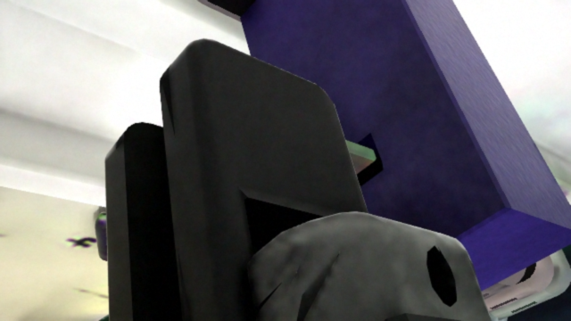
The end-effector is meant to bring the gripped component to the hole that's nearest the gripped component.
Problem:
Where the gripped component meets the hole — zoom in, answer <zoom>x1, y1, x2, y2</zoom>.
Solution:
<zoom>230, 40, 460, 270</zoom>
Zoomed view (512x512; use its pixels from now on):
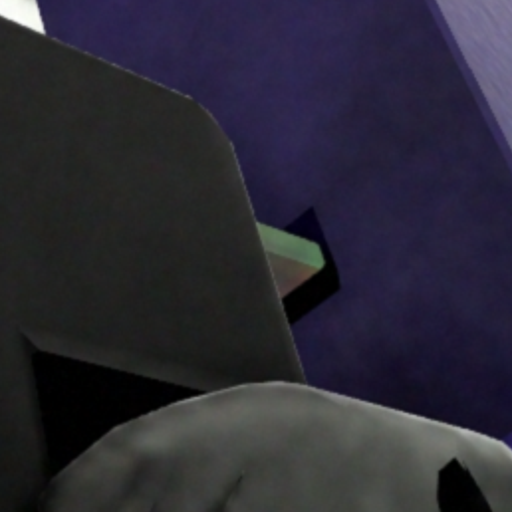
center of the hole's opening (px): (254, 302)
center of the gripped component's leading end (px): (269, 295)
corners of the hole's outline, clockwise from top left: (174, 316), (312, 205), (344, 286), (198, 394)
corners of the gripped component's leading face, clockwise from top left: (216, 320), (317, 243), (326, 268), (223, 344)
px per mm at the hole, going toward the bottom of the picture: 13.5
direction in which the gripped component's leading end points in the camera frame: [0.74, 0.22, 0.63]
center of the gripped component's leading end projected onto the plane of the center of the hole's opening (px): (316, 310)
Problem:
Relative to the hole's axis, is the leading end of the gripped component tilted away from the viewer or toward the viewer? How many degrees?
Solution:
toward, 1°
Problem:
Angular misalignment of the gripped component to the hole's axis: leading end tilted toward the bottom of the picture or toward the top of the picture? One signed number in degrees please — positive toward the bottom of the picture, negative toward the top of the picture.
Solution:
0
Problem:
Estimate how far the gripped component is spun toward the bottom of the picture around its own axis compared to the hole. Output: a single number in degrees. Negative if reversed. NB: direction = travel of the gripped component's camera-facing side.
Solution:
+1
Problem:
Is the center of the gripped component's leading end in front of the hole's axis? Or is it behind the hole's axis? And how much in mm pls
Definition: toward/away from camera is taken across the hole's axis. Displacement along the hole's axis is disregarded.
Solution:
in front, 6.1 mm
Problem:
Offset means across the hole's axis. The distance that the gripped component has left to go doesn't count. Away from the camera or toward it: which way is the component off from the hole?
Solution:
toward
